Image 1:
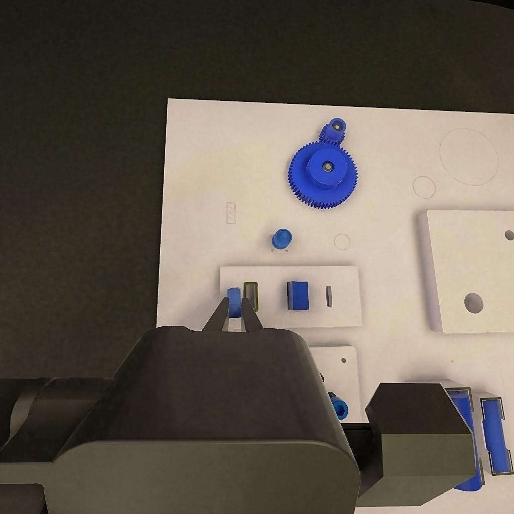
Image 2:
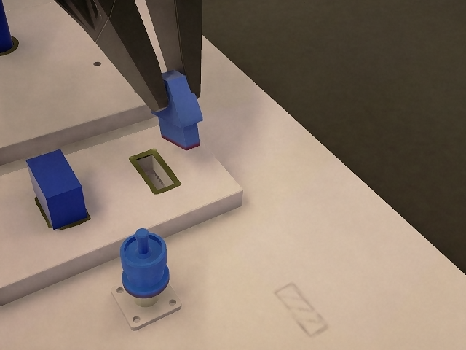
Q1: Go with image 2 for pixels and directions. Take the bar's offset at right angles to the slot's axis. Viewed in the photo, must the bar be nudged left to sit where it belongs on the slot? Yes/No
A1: Yes

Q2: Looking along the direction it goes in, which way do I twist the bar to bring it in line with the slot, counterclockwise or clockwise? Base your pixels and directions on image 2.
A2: Twist it 6° clockwise.

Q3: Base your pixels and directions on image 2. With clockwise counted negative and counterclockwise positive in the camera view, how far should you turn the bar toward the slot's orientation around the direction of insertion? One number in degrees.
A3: -6°

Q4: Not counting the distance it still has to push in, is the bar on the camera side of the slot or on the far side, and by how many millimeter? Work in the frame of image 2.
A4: On the far side, 6.9 mm.

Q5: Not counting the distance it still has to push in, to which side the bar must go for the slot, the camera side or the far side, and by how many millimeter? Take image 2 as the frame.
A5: To the camera side, 6.9 mm.

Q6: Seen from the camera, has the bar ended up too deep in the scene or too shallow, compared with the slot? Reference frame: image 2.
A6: Too deep

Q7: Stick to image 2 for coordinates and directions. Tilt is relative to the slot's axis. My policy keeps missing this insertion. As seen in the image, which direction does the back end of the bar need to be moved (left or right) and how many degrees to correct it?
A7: Right, 6 degrees

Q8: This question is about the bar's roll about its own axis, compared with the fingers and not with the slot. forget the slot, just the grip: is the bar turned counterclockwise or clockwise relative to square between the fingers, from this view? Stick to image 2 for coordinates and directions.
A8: counterclockwise

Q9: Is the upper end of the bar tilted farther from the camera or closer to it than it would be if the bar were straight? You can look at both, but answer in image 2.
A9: farther

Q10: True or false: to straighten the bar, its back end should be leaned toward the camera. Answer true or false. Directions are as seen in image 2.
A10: true

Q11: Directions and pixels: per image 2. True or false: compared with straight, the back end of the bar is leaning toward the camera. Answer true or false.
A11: false
